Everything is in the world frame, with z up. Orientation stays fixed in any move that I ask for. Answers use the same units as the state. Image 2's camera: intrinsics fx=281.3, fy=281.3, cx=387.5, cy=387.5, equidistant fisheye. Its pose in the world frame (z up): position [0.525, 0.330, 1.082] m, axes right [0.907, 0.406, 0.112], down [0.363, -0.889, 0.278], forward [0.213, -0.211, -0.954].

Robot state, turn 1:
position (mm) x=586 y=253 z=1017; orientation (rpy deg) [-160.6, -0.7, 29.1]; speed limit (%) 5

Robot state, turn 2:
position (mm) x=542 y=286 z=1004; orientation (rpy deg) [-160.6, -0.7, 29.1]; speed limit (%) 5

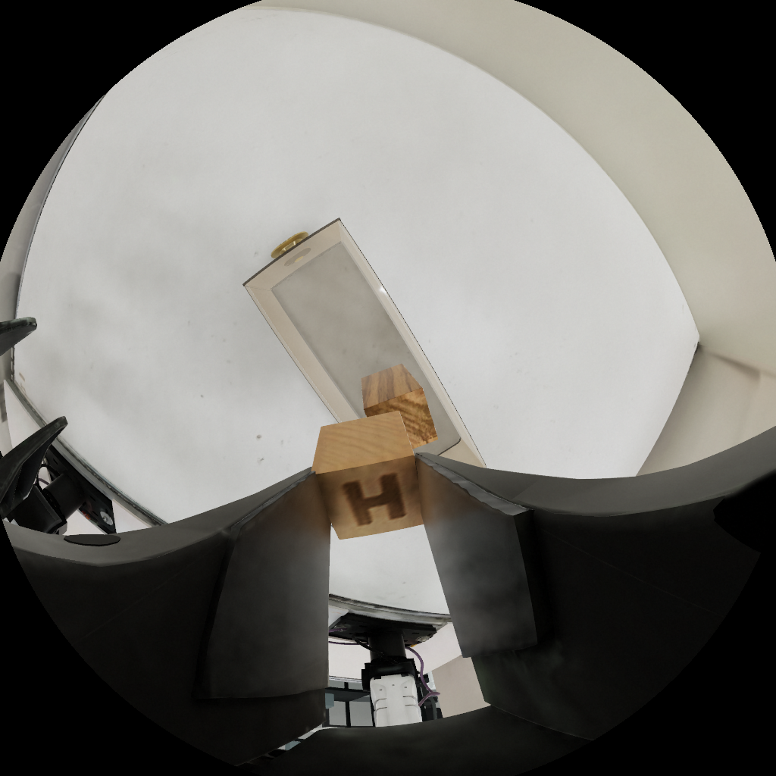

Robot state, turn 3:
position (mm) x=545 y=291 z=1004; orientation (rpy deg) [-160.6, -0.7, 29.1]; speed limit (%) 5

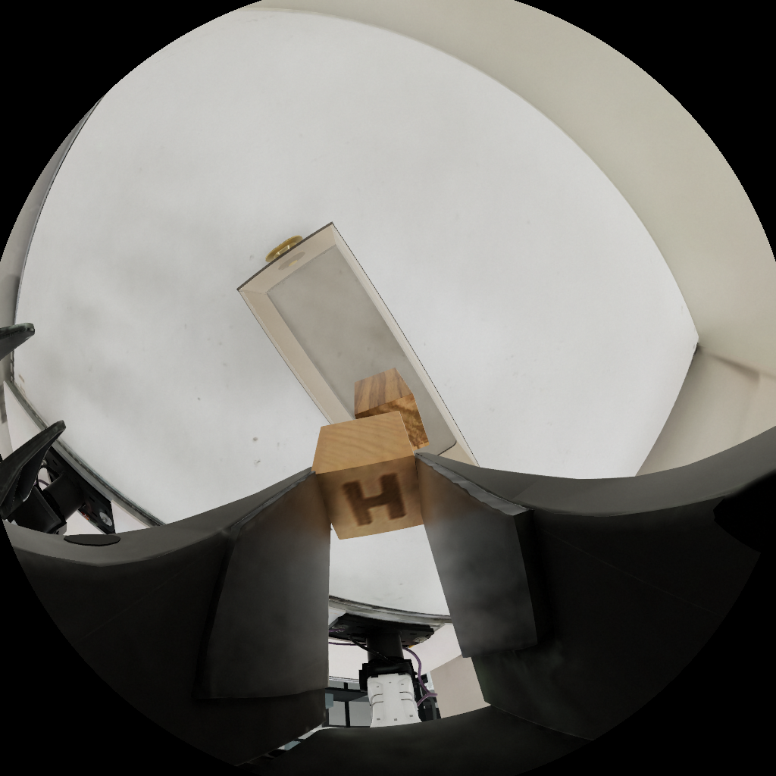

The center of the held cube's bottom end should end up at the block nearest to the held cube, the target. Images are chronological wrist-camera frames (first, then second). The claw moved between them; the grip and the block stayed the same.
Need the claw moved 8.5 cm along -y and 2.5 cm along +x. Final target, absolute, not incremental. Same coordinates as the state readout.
x=570 y=206 z=1004

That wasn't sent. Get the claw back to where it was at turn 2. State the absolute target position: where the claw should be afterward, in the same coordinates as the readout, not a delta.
x=542 y=286 z=1004

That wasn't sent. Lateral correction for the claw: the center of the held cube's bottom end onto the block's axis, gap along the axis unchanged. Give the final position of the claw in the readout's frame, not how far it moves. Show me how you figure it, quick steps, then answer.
Now at x=545 y=291 z=1004
Move by x=14 y=2 z=0
x: 545 + 14 = 559
y: 291 + 2 = 293
z: 1004 + 0 = 1004
=> x=559 y=293 z=1004
